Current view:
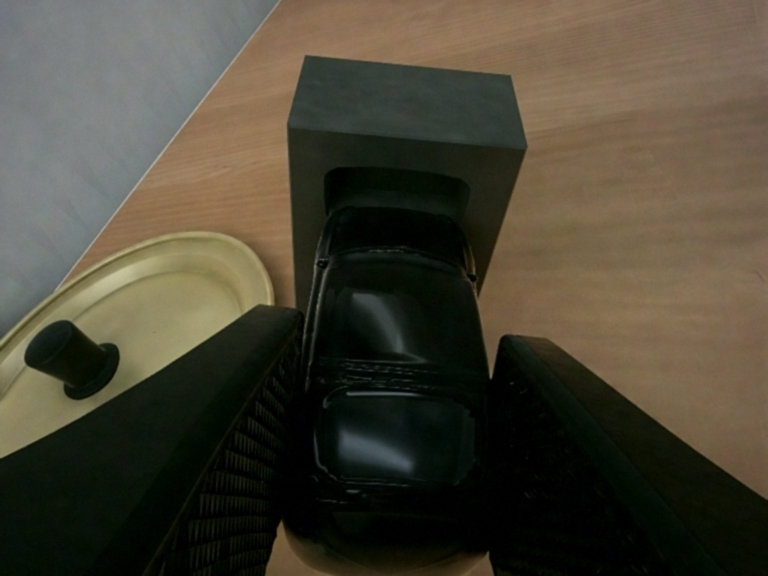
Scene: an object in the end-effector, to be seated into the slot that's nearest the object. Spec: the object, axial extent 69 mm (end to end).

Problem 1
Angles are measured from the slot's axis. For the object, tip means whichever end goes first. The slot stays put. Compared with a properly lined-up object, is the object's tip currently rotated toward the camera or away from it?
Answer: The tip is rotated 5.4° away from the camera.

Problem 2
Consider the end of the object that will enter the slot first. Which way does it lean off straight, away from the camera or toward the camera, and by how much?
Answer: Away from the camera, 5.4°

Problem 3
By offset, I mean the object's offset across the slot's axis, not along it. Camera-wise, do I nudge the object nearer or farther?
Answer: nearer

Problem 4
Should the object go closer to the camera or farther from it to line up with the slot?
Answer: Closer
